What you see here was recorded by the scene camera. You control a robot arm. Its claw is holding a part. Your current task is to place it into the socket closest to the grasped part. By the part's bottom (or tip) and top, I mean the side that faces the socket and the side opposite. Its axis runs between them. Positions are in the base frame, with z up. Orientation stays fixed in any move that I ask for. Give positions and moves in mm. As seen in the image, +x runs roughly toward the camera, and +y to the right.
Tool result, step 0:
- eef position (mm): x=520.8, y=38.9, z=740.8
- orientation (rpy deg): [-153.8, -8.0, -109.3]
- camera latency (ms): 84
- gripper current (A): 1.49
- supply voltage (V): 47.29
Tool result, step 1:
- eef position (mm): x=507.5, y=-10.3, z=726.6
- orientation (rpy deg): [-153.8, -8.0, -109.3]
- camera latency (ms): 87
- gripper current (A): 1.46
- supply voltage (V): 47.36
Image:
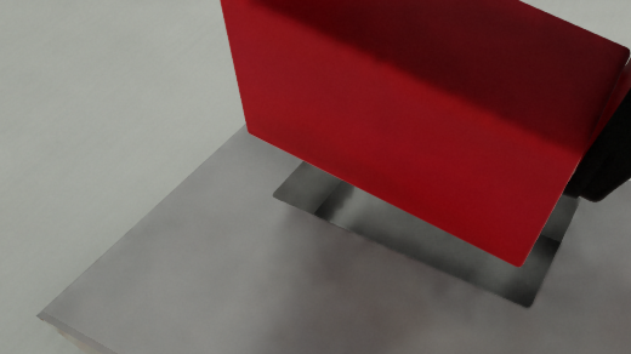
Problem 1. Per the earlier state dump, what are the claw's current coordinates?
x=507.5, y=-10.3, z=726.6
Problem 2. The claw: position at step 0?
x=520.8, y=38.9, z=740.8
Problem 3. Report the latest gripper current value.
1.46 A
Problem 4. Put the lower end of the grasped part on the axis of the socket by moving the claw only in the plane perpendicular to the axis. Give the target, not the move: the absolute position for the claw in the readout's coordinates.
x=506.5, y=-8.1, z=726.6
